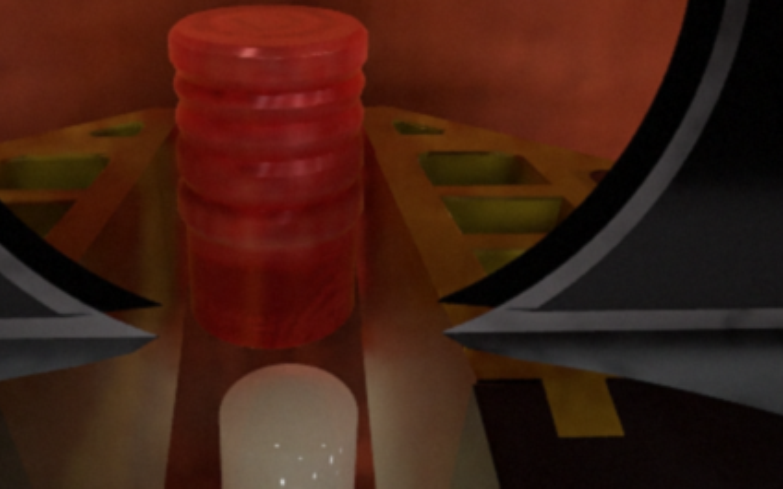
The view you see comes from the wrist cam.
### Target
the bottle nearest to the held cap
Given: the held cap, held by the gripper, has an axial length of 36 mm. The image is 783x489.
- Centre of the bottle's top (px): (288, 410)
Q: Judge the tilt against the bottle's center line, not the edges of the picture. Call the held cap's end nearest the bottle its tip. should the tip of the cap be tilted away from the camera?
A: yes
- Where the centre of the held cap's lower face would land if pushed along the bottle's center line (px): (273, 395)
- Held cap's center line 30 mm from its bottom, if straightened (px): (272, 84)
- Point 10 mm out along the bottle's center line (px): (289, 350)
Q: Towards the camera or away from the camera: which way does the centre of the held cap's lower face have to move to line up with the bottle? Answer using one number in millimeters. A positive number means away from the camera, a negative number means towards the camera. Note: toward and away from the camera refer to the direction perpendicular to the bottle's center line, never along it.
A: -3
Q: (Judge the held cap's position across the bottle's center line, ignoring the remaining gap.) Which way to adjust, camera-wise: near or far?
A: Near.
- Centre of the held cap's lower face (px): (273, 302)
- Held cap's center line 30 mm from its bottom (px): (269, 78)
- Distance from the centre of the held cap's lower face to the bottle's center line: 3 mm
